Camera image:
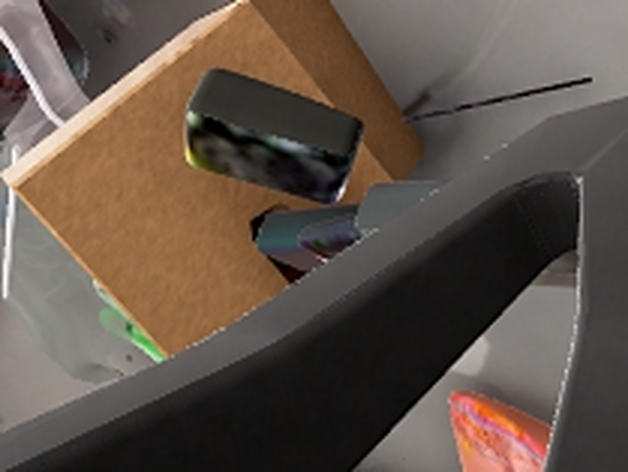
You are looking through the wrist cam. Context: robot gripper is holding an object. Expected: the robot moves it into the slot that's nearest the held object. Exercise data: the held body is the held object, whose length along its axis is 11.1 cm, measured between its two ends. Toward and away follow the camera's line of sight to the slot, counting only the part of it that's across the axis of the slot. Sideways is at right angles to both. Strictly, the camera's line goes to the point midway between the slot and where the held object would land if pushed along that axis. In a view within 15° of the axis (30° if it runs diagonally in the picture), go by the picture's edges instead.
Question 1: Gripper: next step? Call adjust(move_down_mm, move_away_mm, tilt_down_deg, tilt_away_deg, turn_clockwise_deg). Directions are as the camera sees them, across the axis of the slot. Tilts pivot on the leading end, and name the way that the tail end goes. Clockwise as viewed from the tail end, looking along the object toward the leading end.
adjust(0.5, 0.5, 9, -6, 0)
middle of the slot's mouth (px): [293, 249]
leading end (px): [295, 246]
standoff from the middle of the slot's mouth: 1.5 mm
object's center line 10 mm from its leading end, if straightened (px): [322, 255]
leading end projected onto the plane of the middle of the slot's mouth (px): [291, 244]
